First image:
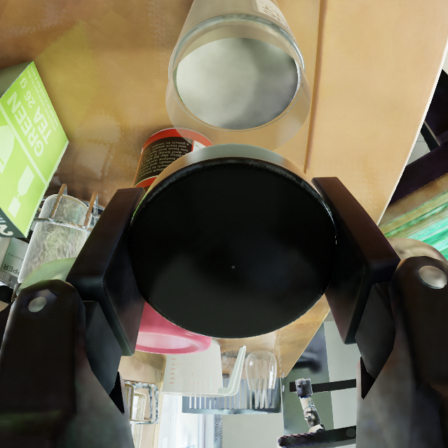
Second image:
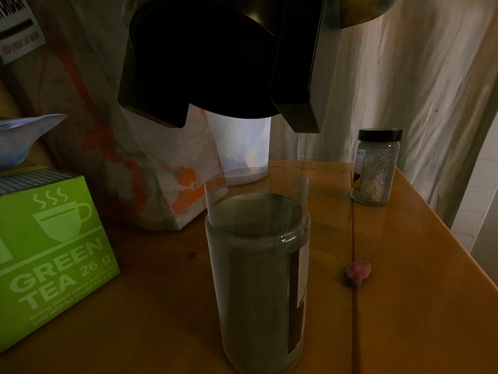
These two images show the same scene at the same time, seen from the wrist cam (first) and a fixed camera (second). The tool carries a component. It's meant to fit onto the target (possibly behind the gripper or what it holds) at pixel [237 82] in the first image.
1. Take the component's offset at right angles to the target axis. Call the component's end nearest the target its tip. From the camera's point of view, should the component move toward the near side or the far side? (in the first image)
Toward the near side.

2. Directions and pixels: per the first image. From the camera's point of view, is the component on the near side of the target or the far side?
The far side.

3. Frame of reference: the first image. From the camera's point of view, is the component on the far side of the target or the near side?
The far side

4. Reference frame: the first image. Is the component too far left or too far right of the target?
left

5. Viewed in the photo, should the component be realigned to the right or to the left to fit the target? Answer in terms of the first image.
Right

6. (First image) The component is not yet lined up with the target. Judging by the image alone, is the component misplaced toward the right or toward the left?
Toward the left

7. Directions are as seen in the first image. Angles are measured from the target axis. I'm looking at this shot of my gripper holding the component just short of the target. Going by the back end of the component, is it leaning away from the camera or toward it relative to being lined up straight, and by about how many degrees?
Toward the camera, 28°
